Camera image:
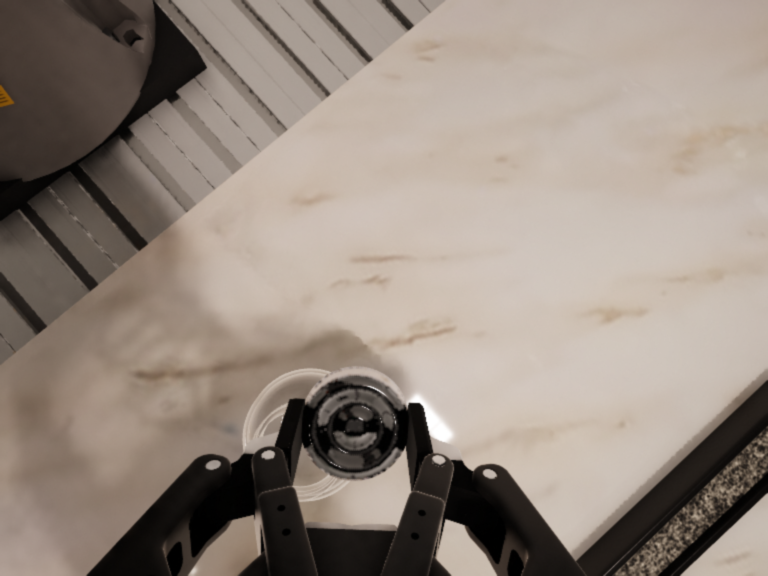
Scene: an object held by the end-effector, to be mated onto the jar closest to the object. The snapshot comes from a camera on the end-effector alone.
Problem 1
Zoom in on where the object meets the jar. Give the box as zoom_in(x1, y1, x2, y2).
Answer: zoom_in(140, 206, 510, 576)
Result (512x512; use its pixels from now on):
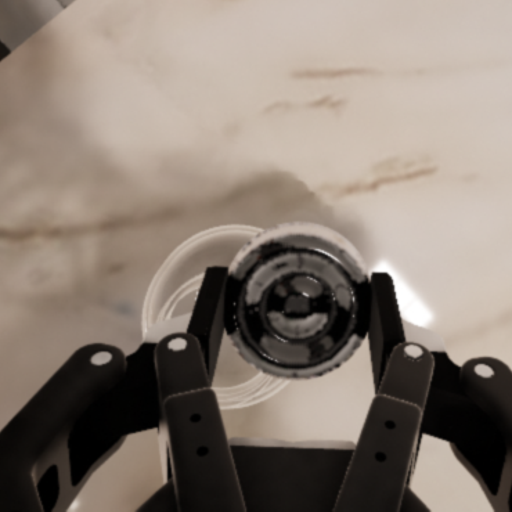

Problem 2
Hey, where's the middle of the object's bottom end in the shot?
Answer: (298, 293)

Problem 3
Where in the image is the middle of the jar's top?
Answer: (217, 343)

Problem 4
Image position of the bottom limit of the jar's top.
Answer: (216, 411)

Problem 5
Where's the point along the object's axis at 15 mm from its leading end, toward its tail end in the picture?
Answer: (298, 309)

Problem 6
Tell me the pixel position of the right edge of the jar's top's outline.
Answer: (282, 342)

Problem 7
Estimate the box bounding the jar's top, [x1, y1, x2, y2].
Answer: [152, 277, 282, 410]

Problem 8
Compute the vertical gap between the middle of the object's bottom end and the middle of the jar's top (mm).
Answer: 8.3 mm

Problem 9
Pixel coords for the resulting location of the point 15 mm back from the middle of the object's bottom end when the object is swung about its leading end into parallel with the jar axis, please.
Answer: (298, 302)

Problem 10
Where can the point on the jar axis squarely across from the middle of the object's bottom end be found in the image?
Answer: (214, 350)

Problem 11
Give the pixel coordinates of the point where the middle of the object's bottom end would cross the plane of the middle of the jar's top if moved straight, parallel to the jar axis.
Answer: (298, 289)

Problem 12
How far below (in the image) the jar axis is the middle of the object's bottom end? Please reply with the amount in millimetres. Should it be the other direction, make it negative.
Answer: -19.2

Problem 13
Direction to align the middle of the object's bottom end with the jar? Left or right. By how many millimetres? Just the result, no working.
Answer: Left, 29.5 mm

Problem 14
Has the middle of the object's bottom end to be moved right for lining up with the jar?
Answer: No

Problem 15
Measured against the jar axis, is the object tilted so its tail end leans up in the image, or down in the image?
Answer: Down

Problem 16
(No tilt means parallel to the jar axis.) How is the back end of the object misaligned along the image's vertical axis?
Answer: Tilted down

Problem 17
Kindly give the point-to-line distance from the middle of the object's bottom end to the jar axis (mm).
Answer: 35.2 mm
